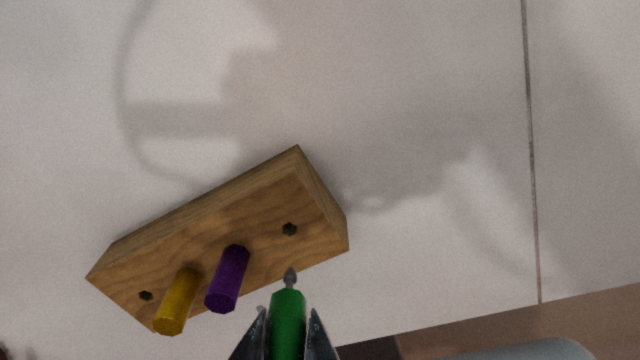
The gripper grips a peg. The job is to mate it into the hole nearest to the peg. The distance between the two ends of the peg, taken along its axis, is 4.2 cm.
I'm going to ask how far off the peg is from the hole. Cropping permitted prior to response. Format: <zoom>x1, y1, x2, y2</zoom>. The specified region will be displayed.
<zoom>190, 180, 350, 340</zoom>
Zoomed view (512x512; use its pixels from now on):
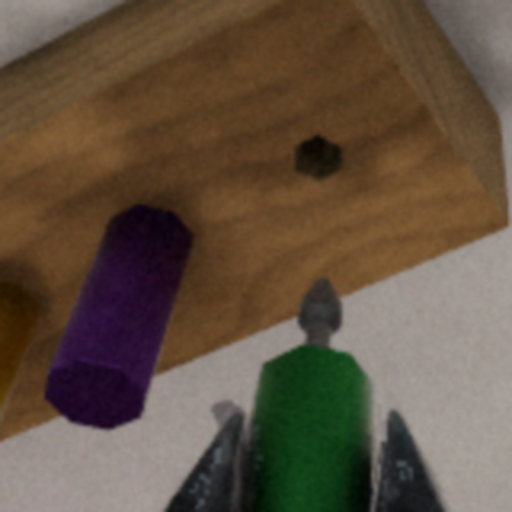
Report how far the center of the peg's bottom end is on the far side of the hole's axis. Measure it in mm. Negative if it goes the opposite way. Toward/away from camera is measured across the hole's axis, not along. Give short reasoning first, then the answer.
Leading end at [323, 282], hole at [317, 159]
Gap along the axis ≈ 20.8 mm
Pushed straight in, it lands at [336, 162]
Its miss has a component of 1.8 px away from the camera
Scale that way ≈ 6.26 px/mm
Offset = 1.8 / 6.26 = 0.3 mm
So: 0.3
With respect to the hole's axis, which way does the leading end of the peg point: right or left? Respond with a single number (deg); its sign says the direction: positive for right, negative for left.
-1
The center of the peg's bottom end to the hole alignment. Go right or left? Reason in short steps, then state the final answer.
Leading end at [323, 282], hole at [317, 159]
Gap along the axis ≈ 20.8 mm
Pushed straight in, it lands at [336, 162]
Its miss has a component of 18.7 px right
Scale that way ≈ 7.97 px/mm
Offset = 18.7 / 7.97 = 2.3 mm
So: left
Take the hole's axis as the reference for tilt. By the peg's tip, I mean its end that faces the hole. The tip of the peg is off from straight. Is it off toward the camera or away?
away
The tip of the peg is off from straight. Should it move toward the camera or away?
toward
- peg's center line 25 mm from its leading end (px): [307, 462]
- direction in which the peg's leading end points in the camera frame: [-0.02, -0.42, 0.91]
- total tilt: 6°
